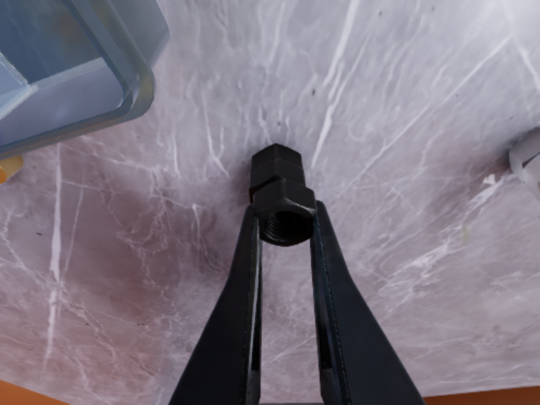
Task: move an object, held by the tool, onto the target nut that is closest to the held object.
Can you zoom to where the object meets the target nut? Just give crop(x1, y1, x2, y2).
crop(240, 130, 370, 260)
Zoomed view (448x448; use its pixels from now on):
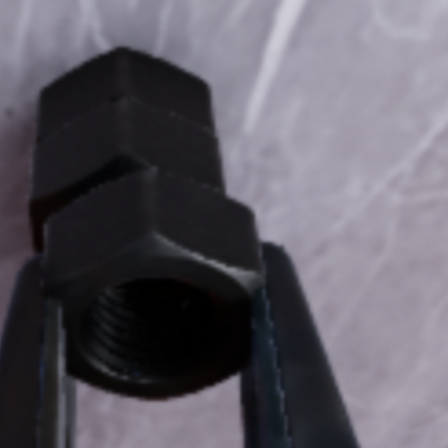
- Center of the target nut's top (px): (129, 245)
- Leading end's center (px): (151, 251)
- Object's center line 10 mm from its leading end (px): (154, 312)
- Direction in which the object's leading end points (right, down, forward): [0.00, -0.68, 0.74]
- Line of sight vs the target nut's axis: 43°
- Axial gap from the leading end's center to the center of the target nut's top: 3.6 mm
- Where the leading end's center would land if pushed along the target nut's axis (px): (150, 231)
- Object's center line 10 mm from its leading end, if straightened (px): (154, 313)
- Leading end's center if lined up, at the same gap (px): (130, 265)
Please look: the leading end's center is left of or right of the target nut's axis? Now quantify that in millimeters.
Right, 2.6 mm
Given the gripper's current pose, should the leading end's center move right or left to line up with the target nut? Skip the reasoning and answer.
Left
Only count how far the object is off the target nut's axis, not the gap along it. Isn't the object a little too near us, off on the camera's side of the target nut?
Yes
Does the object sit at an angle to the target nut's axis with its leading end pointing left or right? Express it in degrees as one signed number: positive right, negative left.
0
